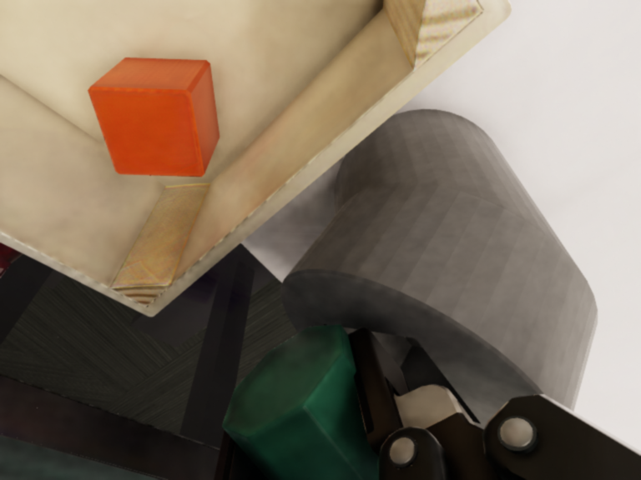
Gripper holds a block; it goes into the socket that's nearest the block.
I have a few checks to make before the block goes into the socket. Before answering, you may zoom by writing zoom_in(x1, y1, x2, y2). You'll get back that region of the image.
zoom_in(210, 160, 530, 480)
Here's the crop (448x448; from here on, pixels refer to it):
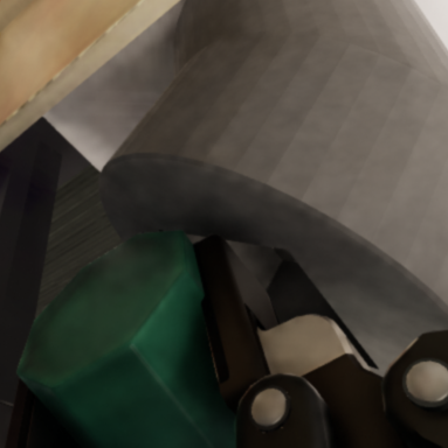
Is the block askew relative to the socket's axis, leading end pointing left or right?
right
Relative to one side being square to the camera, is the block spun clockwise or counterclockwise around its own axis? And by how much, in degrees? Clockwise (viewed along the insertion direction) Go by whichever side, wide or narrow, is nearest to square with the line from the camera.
33.8° clockwise
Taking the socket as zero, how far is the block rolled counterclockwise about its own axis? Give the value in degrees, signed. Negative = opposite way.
+7.0
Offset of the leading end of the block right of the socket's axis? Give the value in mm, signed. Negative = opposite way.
-9.1
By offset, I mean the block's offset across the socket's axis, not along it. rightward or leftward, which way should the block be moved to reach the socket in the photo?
rightward
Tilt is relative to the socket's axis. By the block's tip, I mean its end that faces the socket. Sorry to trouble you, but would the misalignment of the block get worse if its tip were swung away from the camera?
Yes
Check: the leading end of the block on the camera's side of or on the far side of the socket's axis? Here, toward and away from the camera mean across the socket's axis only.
camera's side
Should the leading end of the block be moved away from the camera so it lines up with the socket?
yes
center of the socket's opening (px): (262, 295)
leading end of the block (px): (210, 299)
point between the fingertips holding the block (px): (147, 316)
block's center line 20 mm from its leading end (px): (155, 377)
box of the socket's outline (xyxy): [156, 228, 381, 371]
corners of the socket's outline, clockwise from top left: (156, 228), (287, 249), (381, 371), (245, 327)
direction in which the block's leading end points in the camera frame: [0.59, -0.56, 0.57]
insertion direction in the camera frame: [0.54, -0.69, 0.48]
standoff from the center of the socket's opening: 9.0 mm
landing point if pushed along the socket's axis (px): (231, 265)
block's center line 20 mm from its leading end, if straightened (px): (160, 386)
